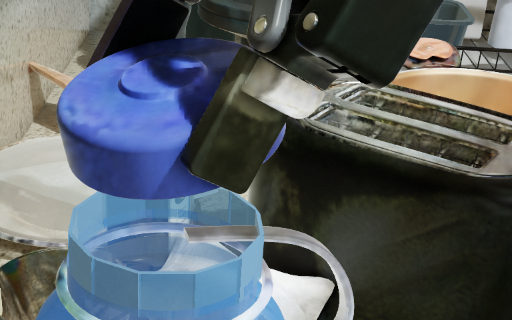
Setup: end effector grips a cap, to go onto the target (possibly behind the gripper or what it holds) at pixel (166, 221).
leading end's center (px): (178, 137)
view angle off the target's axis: 60 degrees
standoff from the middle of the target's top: 32.5 mm
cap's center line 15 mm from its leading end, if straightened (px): (179, 93)
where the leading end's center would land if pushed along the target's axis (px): (176, 225)
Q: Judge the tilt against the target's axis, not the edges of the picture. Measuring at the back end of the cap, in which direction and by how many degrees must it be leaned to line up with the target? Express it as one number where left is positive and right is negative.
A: -13°
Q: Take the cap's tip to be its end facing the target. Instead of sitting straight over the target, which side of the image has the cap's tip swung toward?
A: Right
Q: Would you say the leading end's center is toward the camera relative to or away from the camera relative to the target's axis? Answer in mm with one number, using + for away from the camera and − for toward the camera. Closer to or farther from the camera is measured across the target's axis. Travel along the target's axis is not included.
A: -2.7
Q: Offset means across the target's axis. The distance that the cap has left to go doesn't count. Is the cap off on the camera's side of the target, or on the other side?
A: the camera's side
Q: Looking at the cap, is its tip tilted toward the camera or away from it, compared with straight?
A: away
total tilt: 15 degrees
